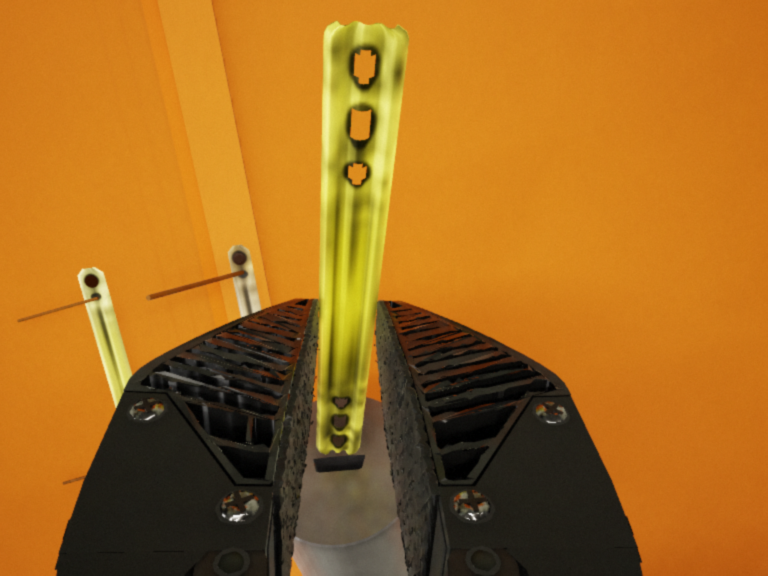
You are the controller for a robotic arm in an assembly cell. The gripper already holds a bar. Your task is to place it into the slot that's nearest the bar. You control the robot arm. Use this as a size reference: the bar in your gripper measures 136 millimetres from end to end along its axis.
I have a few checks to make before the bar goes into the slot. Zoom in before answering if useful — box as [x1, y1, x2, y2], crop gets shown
[240, 340, 410, 510]
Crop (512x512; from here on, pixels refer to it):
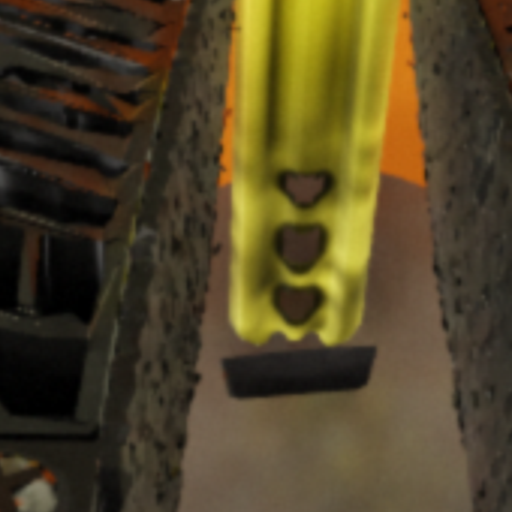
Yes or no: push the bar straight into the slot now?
No. Tilt the bar's back end 10 degrees left and 4 degrees away from the camera, pivoting on its leading end. Shift the bar 2 mm towards the camera. Then slide it straight in.
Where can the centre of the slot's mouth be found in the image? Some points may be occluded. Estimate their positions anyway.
[297, 372]
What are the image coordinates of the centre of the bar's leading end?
[294, 337]
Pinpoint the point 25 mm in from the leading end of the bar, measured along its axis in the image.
[303, 208]
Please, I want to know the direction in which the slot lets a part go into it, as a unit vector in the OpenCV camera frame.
[0.10, 0.68, 0.73]
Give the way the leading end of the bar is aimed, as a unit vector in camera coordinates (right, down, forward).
[-0.09, 0.67, 0.73]
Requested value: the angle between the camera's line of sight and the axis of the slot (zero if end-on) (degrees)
29
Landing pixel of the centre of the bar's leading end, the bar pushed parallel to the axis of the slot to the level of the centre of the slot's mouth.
[300, 353]
